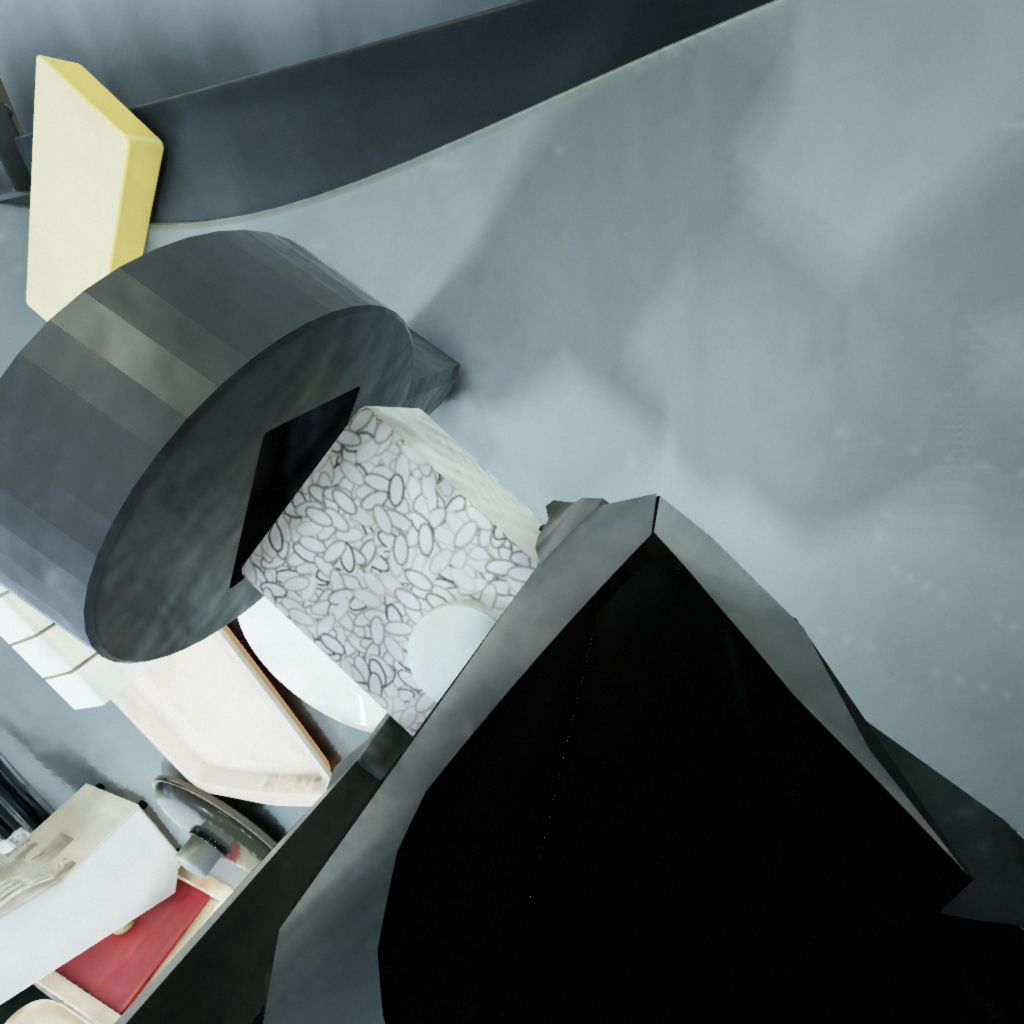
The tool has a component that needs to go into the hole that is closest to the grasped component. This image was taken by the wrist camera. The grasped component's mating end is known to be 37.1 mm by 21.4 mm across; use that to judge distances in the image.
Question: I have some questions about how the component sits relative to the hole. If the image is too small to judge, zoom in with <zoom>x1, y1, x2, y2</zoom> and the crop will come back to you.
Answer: <zoom>120, 300, 590, 770</zoom>
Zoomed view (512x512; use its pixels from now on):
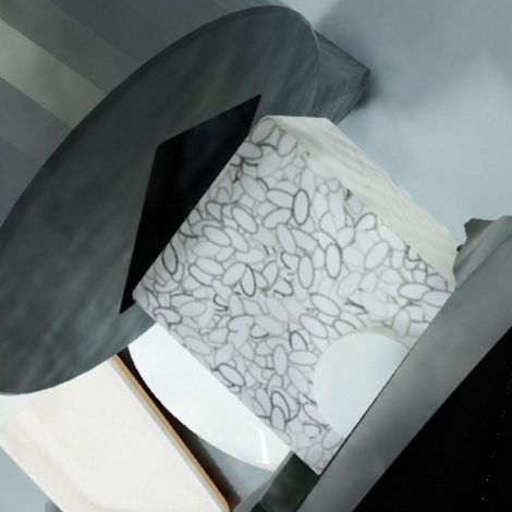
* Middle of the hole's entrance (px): x=188, y=207
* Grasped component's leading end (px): x=231, y=199
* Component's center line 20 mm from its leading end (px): x=320, y=283
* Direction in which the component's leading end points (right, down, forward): [-0.73, -0.68, 0.03]
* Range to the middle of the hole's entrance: 9.7 cm
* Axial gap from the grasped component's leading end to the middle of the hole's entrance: 0.47 cm
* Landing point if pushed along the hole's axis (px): x=207, y=183
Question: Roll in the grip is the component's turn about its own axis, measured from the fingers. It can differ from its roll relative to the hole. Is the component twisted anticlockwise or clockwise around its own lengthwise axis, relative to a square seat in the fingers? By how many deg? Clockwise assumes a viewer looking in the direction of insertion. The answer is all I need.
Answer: 6° clockwise
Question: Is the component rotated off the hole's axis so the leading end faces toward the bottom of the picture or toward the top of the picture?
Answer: Up
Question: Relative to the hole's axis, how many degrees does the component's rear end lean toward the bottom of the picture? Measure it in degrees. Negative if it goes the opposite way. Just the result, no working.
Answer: 8
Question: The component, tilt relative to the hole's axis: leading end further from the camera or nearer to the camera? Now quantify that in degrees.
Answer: 0°
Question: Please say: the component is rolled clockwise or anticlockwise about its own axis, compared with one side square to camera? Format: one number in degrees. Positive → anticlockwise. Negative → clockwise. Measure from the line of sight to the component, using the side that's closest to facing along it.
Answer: 27
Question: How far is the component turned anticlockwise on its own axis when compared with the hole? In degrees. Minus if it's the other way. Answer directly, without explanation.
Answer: -21
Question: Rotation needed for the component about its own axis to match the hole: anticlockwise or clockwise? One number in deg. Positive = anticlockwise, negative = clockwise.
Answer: 21
